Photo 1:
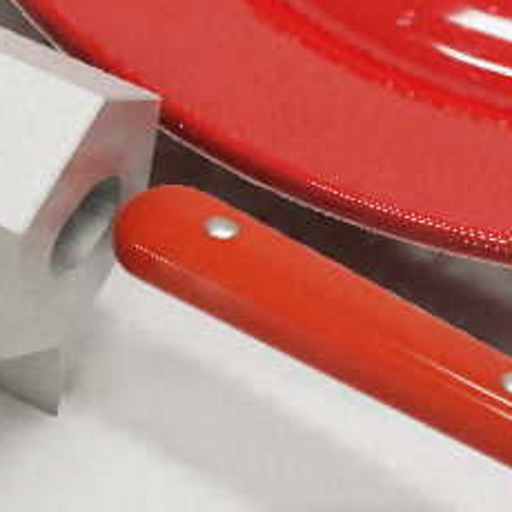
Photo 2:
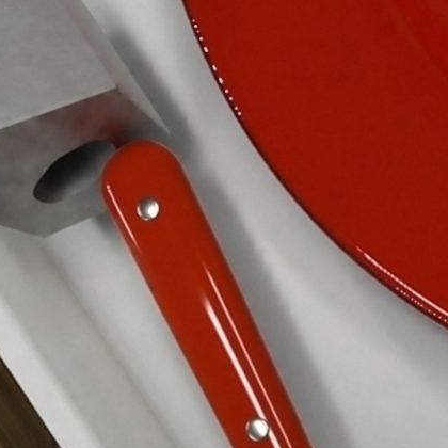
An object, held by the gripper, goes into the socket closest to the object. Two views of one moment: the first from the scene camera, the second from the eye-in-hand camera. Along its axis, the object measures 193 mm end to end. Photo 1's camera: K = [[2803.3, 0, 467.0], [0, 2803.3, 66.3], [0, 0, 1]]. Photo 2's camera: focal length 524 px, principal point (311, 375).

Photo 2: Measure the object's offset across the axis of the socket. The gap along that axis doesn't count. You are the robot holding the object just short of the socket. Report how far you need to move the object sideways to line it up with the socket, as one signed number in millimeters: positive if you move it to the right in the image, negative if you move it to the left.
-12.0 mm

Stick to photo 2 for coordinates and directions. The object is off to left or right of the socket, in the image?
Right

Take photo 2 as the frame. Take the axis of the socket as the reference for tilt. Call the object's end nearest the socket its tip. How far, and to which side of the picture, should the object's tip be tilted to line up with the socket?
7° to the left

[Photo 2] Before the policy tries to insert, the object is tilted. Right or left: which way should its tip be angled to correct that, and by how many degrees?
Left, 7 degrees

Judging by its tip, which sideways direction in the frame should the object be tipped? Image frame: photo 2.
Left

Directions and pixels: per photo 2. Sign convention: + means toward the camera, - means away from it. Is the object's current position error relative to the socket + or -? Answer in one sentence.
The error is -.
